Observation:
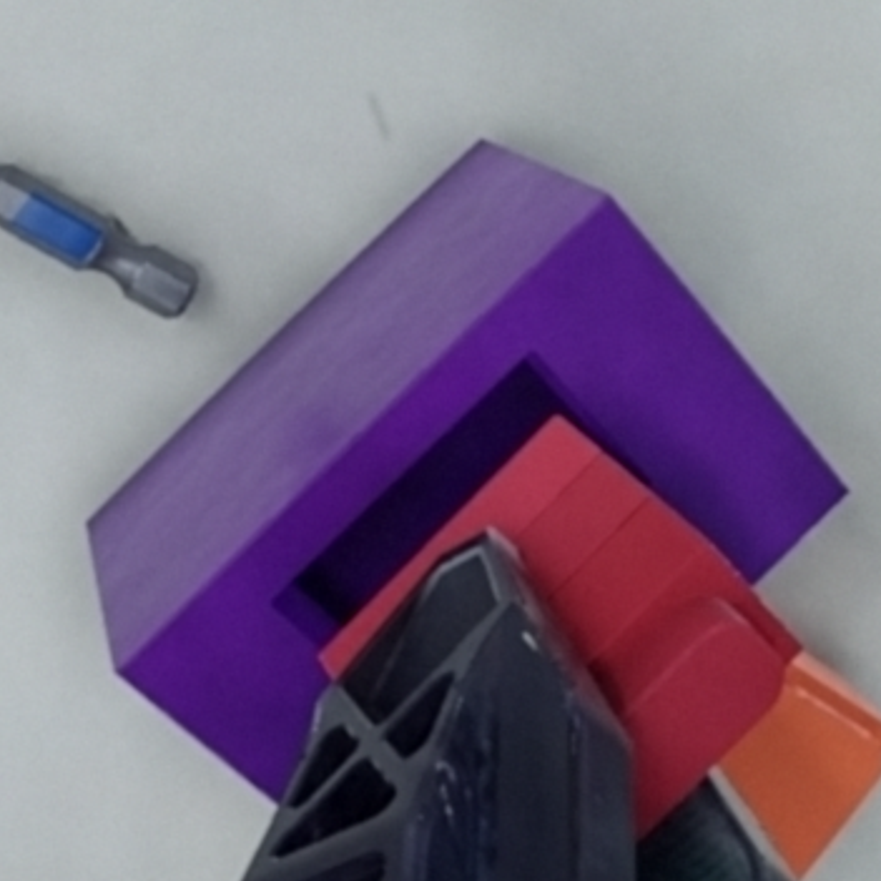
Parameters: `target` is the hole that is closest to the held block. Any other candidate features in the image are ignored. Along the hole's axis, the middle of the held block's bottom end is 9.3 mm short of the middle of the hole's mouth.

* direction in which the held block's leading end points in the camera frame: [-0.36, -0.41, 0.83]
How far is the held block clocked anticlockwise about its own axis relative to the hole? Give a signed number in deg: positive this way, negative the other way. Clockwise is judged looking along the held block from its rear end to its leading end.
+1.2
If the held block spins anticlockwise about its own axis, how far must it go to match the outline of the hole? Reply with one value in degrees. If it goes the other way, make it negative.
-1.2
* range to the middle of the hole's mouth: 15.8 cm
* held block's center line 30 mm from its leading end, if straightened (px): (601, 729)
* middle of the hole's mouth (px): (464, 541)
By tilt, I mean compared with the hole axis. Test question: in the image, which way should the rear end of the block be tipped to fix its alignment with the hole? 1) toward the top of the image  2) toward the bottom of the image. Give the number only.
1
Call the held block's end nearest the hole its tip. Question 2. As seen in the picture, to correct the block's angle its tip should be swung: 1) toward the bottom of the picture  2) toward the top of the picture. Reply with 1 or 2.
1
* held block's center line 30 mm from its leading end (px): (629, 746)
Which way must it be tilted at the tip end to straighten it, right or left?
right
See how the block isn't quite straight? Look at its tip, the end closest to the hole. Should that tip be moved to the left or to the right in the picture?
Right
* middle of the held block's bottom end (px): (487, 582)
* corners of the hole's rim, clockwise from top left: (268, 603), (532, 348), (652, 481), (400, 721)
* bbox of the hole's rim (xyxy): [268, 348, 652, 721]
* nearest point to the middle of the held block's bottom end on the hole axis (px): (492, 576)
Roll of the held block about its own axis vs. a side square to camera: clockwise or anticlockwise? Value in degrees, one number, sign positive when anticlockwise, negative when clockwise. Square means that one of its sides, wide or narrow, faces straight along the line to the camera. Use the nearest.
+5.2
